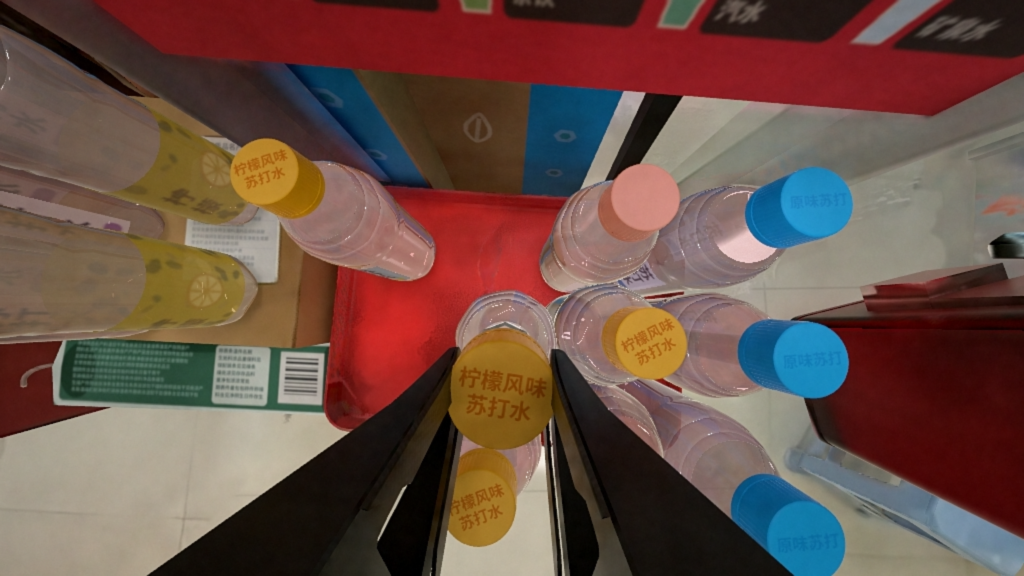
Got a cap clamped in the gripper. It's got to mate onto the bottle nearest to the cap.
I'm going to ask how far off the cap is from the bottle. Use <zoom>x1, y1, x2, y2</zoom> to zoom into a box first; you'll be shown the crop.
<zoom>400, 280, 590, 470</zoom>
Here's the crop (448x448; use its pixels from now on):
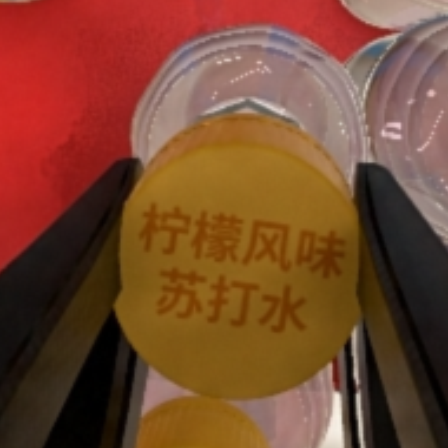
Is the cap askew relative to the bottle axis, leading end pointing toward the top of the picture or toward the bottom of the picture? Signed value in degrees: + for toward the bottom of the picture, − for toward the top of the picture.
-5
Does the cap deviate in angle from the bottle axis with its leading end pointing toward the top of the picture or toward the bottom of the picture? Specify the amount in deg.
5° up
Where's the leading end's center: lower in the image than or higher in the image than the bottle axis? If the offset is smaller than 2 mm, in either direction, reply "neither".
Lower
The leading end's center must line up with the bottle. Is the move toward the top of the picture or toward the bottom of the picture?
Up
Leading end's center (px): [242, 225]
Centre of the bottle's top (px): [245, 172]
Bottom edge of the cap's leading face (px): [242, 337]
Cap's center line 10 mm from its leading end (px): [240, 248]
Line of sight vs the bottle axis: 7°
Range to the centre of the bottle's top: 13.5 cm
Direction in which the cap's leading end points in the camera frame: [0.00, -0.01, 1.00]
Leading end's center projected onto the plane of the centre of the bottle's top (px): [247, 192]
